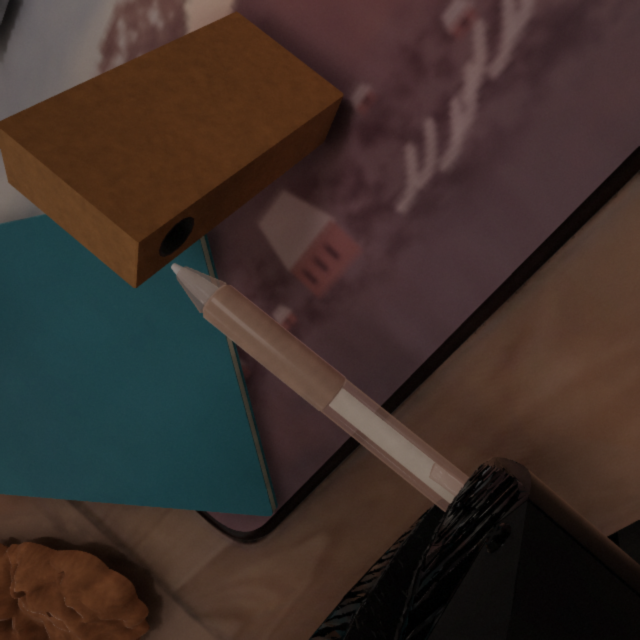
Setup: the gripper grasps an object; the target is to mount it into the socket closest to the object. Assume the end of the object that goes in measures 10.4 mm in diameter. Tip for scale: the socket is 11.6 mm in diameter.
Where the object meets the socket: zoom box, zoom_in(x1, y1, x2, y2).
zoom_in(90, 160, 330, 400)
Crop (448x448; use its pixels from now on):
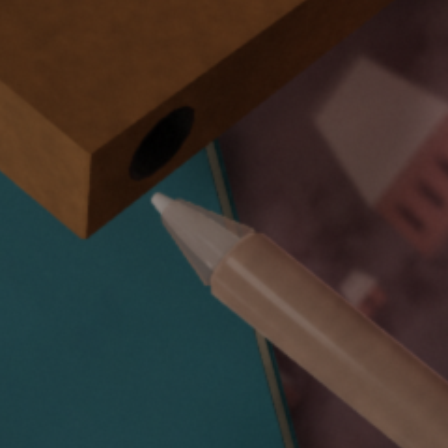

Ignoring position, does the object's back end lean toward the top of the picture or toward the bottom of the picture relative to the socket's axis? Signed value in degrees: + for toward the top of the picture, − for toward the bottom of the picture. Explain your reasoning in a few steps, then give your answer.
Leading end at (154, 196)
30 mm back along its center line: (329, 337)
If it were straight, that would be at (327, 340)
The difference has a component of 3.5 px toward the top of the picture
At about 7.7 px/mm, that's 3.5 / 7.7 = 0.5 mm
Its back end leans asin(0.5 / 30) = 1° that way, so its leading end points toward the bottom of the picture
So: 1

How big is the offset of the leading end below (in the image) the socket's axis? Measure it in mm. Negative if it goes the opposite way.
6.2

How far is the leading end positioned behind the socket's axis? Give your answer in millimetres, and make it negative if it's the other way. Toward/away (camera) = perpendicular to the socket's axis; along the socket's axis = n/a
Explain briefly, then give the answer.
Leading end at (154, 196), socket at (162, 143)
Gap along the axis ≈ 6.7 mm
Pushed straight in, it lands at (116, 165)
Its miss has a component of 20.5 px toward the viewer
Scale that way ≈ 2.81 px/mm
Offset = 20.5 / 2.81 = 7.3 mm
So: -7.3
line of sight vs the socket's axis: 69 degrees
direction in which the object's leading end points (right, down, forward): [-0.78, -0.62, 0.07]
